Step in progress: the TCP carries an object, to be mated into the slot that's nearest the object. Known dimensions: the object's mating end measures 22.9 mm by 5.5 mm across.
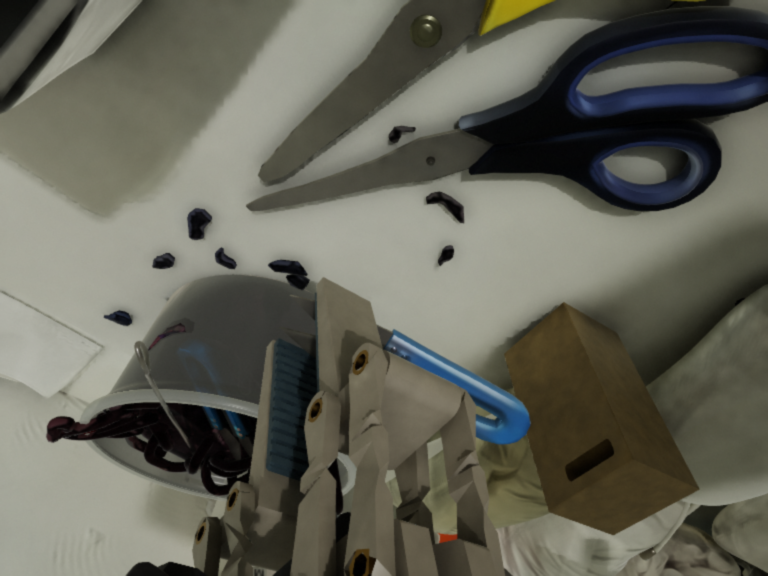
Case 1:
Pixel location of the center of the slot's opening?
[588, 460]

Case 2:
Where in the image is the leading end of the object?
[524, 432]

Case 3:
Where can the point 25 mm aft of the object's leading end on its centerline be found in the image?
[473, 405]

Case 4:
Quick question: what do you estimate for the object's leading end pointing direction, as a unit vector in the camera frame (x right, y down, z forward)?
[0.85, 0.47, 0.21]

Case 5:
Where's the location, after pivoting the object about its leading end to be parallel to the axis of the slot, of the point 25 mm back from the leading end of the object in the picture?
[477, 411]

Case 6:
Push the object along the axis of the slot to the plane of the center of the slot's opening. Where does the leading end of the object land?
[583, 457]

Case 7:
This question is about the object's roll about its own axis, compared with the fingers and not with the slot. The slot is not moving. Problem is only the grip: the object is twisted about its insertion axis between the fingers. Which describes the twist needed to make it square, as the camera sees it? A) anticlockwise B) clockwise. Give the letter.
B

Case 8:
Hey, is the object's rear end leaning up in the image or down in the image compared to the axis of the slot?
Up

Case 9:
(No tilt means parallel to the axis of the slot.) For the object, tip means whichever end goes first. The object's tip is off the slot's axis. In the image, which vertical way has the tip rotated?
Down

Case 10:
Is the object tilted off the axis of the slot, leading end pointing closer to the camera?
Yes

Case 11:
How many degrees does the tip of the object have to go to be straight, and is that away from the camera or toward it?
10°, away from the camera

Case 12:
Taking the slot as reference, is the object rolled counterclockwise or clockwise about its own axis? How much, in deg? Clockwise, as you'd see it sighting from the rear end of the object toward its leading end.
11° counterclockwise

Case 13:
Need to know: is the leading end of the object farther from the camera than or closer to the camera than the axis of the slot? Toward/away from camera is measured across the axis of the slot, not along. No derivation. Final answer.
Farther

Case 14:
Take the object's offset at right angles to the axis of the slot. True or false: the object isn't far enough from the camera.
False
